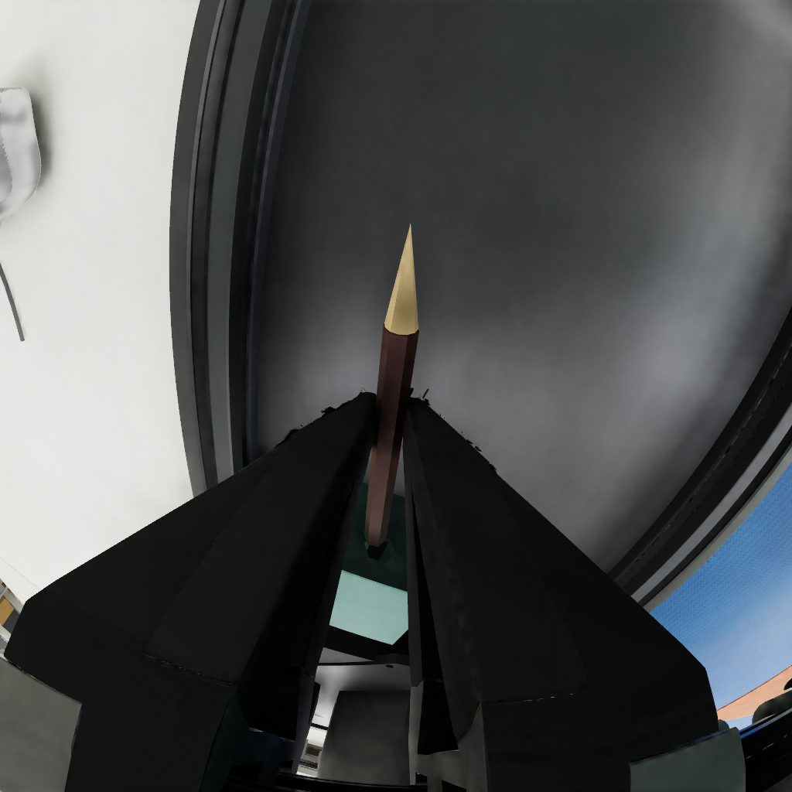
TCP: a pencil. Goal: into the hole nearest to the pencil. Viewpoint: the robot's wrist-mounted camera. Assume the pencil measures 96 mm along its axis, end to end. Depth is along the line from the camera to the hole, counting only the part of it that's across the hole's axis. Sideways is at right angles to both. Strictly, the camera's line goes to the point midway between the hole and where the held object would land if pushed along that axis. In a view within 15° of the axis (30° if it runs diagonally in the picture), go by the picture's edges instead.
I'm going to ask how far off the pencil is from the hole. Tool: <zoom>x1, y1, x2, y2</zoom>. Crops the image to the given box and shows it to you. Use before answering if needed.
<zoom>330, 470, 460, 600</zoom>
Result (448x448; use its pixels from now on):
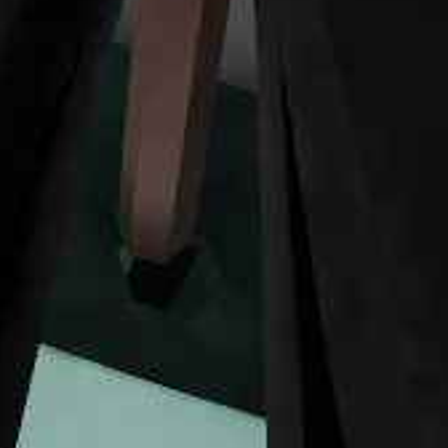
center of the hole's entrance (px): [171, 269]
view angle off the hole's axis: 37°
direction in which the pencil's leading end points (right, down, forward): [-0.11, 0.77, 0.63]
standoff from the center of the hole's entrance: 1 mm
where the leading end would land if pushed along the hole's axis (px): [151, 238]

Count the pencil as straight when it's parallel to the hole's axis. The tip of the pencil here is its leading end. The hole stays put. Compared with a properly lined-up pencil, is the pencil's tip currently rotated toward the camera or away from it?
The tip is rotated 9° away from the camera.

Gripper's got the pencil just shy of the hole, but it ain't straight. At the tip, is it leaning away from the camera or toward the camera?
Away

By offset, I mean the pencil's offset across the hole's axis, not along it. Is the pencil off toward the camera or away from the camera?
away from the camera

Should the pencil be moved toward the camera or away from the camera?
toward the camera
